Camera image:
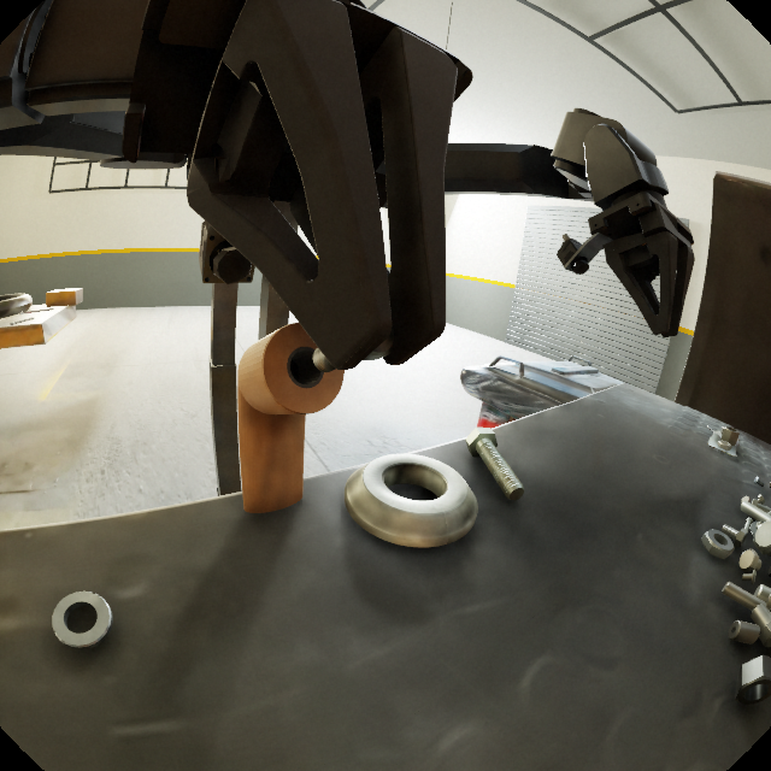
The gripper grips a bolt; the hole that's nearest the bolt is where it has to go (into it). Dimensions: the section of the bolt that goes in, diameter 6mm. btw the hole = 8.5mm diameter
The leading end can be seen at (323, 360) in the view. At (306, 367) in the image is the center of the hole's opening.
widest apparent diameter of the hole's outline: 35 px
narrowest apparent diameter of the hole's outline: 31 px
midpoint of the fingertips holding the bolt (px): (390, 353)
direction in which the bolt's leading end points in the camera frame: [-0.58, 0.18, 0.80]
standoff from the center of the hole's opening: 8.9 mm
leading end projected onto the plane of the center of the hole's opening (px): (305, 365)

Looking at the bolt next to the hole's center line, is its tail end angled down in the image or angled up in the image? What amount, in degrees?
up, 7°
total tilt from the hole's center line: 7°
